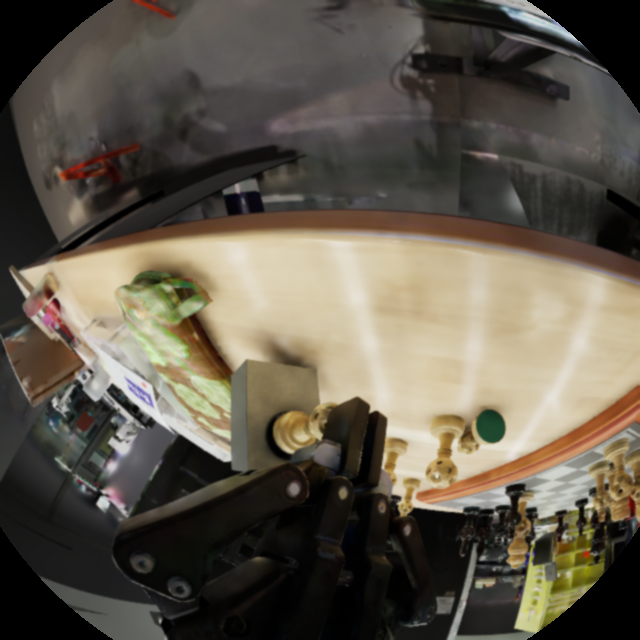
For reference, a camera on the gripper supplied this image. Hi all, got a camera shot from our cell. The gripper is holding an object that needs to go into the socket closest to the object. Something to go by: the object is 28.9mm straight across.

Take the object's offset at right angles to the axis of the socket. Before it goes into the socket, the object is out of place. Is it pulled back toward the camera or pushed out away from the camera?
Pushed out
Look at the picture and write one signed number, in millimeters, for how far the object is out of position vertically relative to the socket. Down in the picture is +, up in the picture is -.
-1.8 mm
